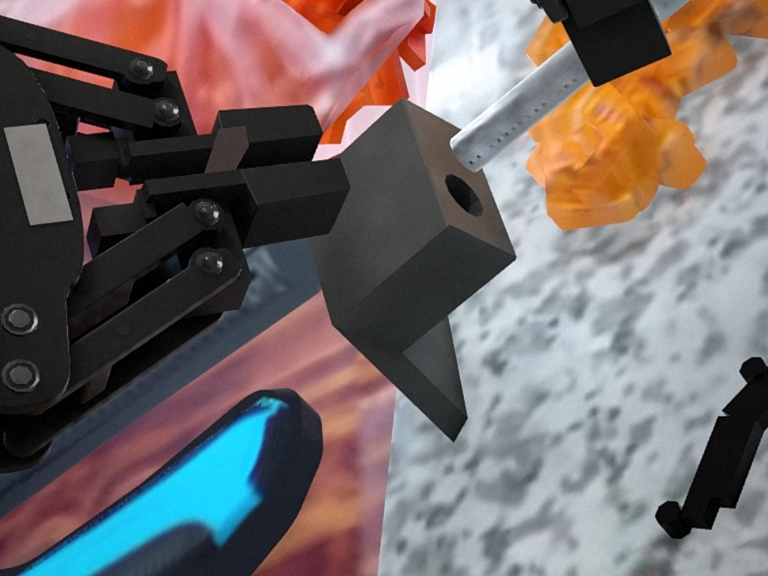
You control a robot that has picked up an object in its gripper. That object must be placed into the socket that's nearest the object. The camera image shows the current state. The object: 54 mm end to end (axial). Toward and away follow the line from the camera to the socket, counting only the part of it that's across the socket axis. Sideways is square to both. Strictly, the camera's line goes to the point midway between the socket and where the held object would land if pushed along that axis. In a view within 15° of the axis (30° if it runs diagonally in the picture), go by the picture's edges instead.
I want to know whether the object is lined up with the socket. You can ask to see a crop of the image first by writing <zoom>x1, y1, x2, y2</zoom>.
<zoom>390, 30, 610, 250</zoom>
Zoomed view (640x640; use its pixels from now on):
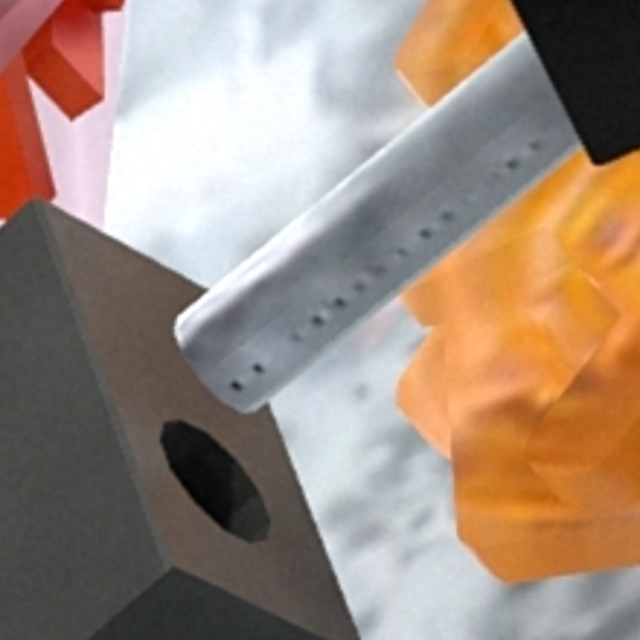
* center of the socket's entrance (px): (215, 480)
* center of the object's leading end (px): (216, 364)
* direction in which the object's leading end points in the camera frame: [-0.70, 0.55, 0.45]
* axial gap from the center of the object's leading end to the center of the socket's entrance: 5 mm
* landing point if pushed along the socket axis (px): (163, 410)
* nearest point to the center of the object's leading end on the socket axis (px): (269, 434)
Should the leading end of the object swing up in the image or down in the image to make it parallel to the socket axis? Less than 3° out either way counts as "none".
none
